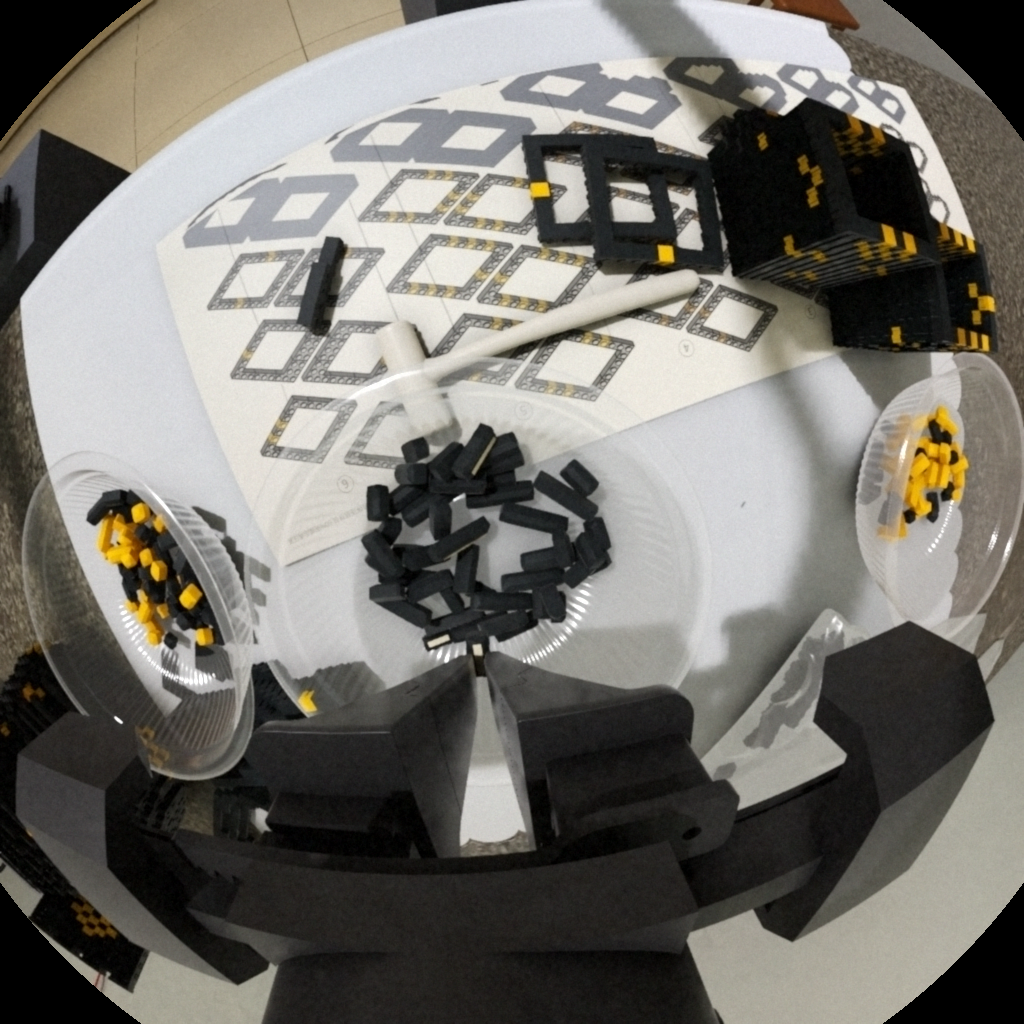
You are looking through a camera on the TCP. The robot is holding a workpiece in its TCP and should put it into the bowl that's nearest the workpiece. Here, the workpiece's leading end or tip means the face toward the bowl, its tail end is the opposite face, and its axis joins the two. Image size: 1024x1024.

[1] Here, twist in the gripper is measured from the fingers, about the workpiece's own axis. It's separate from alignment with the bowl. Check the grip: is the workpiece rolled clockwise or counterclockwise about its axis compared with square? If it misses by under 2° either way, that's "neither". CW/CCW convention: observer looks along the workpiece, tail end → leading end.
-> neither

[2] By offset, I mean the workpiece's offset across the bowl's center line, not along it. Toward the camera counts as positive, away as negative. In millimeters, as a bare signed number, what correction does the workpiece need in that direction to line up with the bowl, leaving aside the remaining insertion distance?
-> 7

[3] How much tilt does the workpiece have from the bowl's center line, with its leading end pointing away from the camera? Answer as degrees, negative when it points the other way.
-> 11

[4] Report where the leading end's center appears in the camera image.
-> (479, 651)

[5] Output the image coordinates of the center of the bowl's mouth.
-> (476, 626)

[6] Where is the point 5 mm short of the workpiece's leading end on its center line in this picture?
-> (479, 657)

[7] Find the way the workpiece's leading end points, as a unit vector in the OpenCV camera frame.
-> [-0.06, -0.06, 1.00]

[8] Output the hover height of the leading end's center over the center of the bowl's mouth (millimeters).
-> 4 mm

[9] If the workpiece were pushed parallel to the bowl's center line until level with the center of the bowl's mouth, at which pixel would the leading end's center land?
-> (479, 644)
